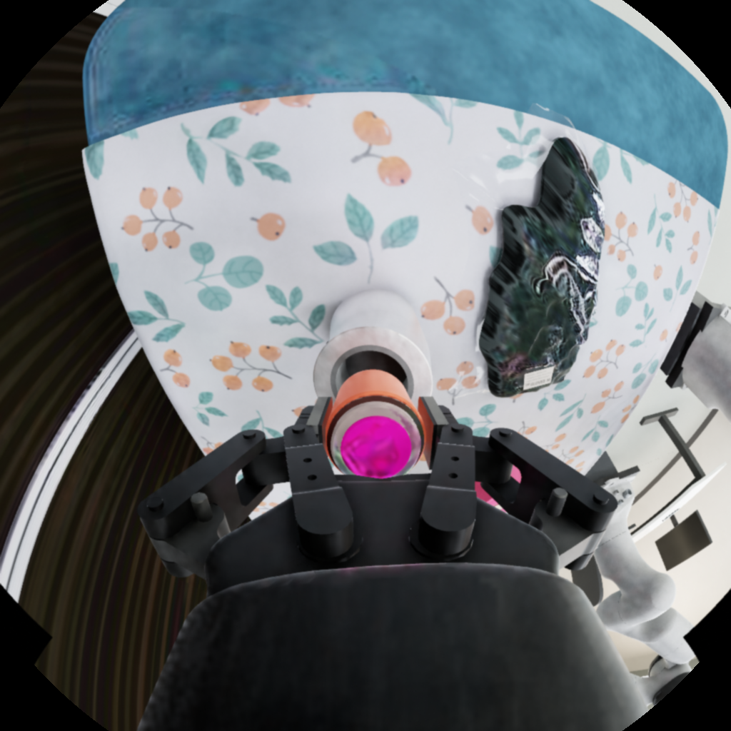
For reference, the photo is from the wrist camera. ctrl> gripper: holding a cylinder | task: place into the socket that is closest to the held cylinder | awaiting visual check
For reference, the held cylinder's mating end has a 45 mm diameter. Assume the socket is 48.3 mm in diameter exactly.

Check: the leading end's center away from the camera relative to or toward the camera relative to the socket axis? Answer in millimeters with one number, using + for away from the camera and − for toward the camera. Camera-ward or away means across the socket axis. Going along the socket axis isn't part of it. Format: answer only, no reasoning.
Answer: 2.0
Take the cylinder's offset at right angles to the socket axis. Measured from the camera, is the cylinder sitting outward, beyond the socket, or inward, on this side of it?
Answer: Outward
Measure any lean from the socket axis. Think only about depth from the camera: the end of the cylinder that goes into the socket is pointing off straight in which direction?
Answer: Away from the camera
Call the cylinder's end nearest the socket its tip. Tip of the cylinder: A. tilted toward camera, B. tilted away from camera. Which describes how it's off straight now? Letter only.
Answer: B
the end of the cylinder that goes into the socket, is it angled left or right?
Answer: left
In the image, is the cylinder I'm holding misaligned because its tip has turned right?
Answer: No
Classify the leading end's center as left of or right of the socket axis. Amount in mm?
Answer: Right, 4.0 mm
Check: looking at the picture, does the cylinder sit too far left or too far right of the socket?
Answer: Too far right
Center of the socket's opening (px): (371, 385)
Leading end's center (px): (372, 406)
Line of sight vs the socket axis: 29°
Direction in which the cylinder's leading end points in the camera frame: [0.01, -0.18, 0.98]
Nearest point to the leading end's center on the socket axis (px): (367, 401)
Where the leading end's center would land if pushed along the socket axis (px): (376, 389)
